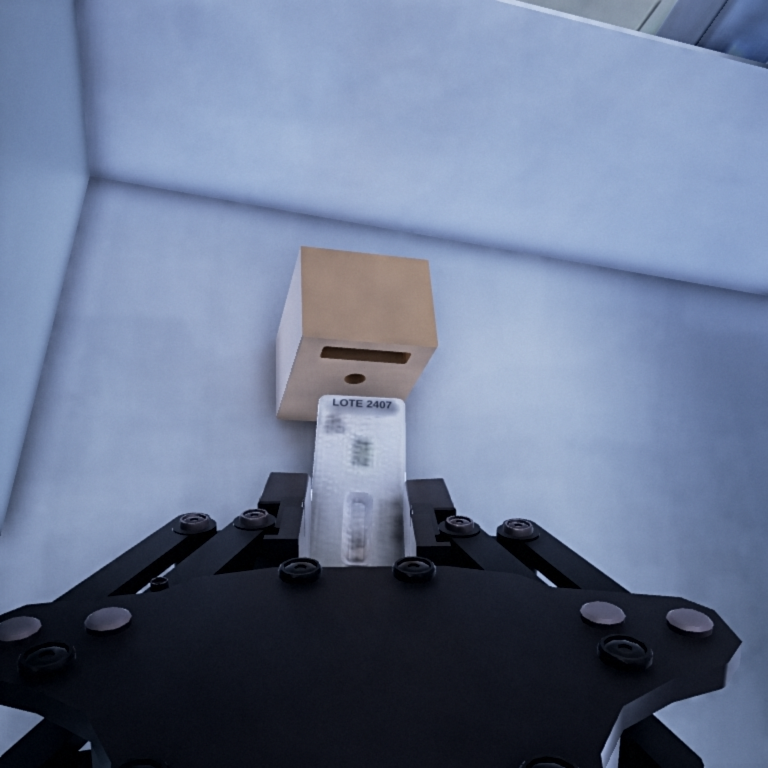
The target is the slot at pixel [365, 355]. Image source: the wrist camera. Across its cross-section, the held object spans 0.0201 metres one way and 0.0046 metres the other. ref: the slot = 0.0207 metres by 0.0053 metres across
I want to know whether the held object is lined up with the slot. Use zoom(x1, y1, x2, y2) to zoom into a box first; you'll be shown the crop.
zoom(210, 300, 540, 630)
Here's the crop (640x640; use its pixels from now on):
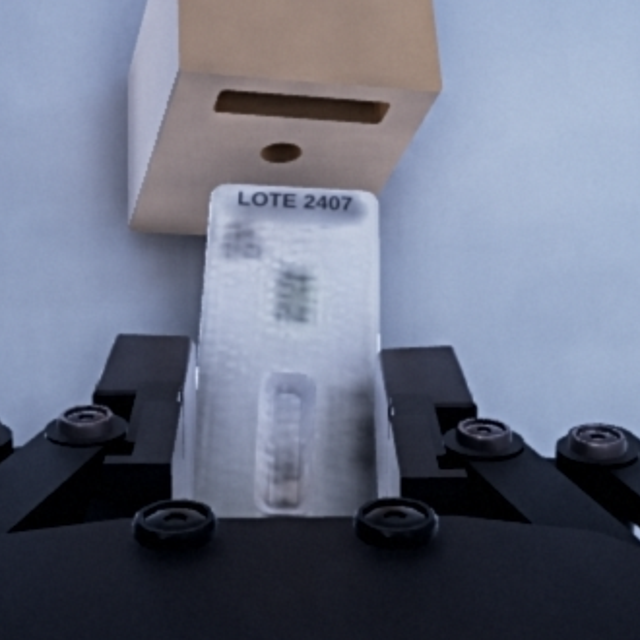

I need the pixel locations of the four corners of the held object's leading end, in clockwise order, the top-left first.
(212, 180), (378, 189), (375, 212), (212, 203)

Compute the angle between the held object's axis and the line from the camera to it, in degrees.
53 degrees

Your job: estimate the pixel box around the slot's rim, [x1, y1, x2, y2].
[211, 89, 392, 124]

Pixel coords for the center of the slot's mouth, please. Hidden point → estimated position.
(302, 107)

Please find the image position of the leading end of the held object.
(294, 196)

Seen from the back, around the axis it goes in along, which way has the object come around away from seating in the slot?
Counterclockwise

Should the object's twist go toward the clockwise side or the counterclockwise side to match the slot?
clockwise

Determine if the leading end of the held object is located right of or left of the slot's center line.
Left

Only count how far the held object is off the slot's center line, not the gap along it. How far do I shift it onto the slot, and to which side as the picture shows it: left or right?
1.5 mm to the right

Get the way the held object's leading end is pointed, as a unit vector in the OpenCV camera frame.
[0.01, -0.79, 0.62]

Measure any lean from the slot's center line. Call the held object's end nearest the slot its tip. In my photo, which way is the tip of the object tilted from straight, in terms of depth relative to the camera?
Away from the camera

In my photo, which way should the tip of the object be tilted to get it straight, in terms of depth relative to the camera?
Toward the camera

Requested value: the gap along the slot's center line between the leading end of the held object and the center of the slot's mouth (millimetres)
7.3 mm

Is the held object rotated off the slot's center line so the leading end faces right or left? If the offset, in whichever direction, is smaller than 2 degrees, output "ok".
Right

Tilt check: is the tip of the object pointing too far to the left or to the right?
right

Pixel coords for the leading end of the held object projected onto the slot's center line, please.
(305, 161)

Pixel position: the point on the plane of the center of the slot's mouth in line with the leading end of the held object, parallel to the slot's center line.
(291, 144)

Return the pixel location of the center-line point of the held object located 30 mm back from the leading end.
(286, 416)

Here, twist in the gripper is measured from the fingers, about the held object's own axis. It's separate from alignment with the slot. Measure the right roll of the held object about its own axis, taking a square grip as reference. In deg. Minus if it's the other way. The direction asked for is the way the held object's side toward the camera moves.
+1

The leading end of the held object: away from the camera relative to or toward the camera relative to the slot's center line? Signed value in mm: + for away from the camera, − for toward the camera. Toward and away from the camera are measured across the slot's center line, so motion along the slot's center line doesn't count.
+8.7

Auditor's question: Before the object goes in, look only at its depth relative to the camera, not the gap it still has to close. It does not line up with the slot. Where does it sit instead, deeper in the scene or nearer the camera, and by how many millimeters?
Deeper in the scene, 8.7 mm
